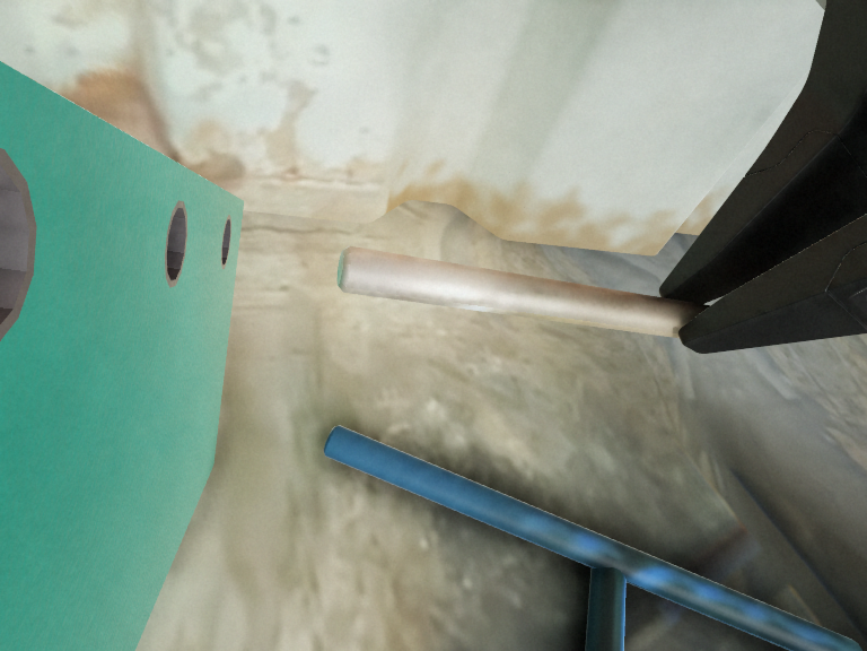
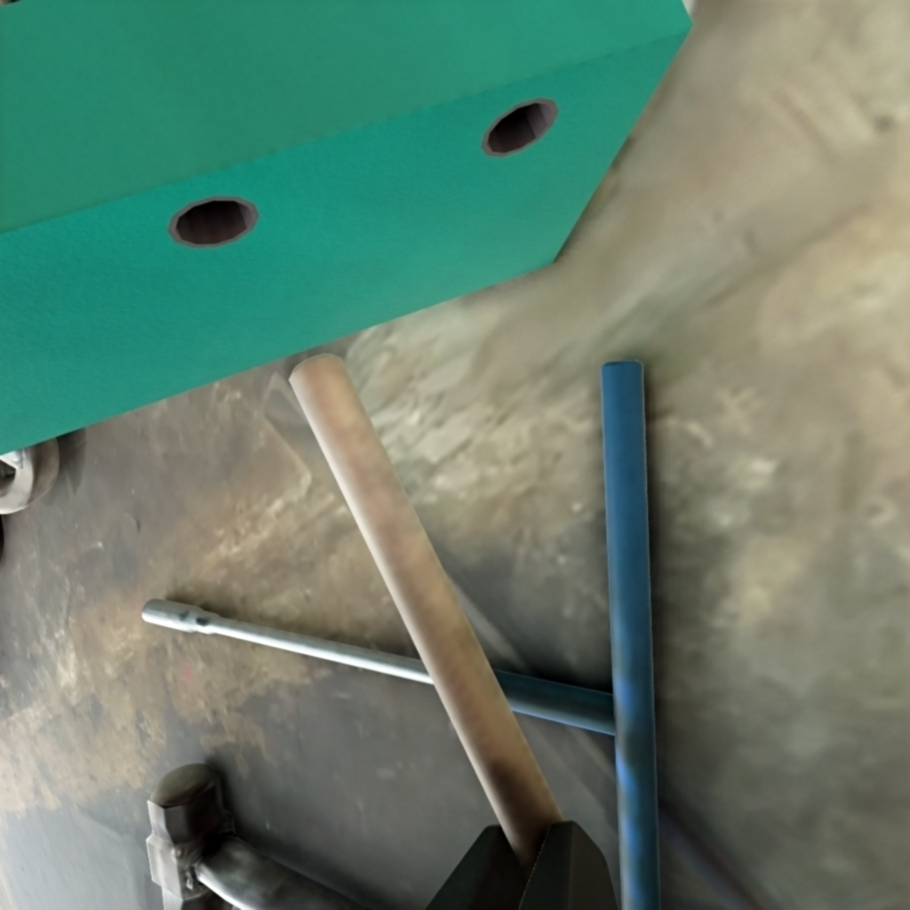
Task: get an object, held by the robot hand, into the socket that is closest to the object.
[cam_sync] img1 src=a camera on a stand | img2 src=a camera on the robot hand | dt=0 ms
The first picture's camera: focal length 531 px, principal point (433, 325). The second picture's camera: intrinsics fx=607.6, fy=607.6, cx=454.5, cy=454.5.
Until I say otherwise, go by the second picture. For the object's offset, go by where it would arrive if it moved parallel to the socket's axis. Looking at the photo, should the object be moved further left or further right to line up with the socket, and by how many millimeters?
Further left, 7 mm
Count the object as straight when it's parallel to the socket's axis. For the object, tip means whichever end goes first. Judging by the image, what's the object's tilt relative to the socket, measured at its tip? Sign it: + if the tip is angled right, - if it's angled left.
-4°
